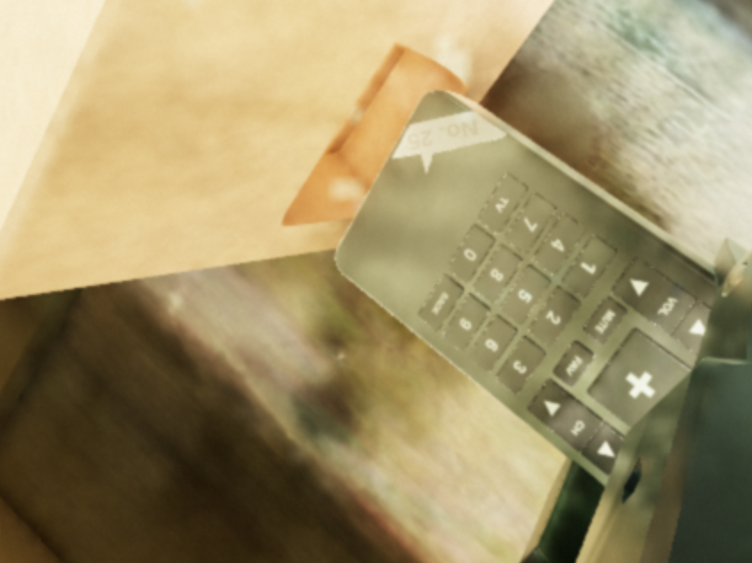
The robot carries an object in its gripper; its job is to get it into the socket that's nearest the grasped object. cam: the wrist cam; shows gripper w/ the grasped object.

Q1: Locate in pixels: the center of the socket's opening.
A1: [383, 146]

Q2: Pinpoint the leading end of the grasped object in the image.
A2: [408, 171]

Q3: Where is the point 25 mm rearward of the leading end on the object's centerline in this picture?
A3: [483, 226]

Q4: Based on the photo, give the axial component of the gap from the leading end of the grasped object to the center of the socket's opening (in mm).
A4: 7.0 mm

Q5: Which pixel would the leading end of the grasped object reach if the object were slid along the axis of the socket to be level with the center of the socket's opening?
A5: [393, 153]

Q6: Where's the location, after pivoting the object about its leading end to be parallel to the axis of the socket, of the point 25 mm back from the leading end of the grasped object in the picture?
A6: [465, 239]

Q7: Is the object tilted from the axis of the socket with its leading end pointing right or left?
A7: Left

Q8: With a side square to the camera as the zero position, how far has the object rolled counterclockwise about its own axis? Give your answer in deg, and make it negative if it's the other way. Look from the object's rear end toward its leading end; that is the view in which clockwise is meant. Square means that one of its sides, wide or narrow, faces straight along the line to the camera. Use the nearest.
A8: 24

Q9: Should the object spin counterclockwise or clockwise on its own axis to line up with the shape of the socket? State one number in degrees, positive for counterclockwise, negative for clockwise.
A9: 1

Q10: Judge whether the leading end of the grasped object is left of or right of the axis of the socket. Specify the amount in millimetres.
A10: Right, 0.8 mm

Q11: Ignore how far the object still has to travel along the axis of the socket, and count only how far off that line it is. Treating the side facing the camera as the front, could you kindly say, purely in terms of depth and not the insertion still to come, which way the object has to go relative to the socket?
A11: Toward the front

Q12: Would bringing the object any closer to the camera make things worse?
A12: No

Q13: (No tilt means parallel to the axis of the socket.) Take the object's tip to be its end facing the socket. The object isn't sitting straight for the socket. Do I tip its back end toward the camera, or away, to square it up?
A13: Toward
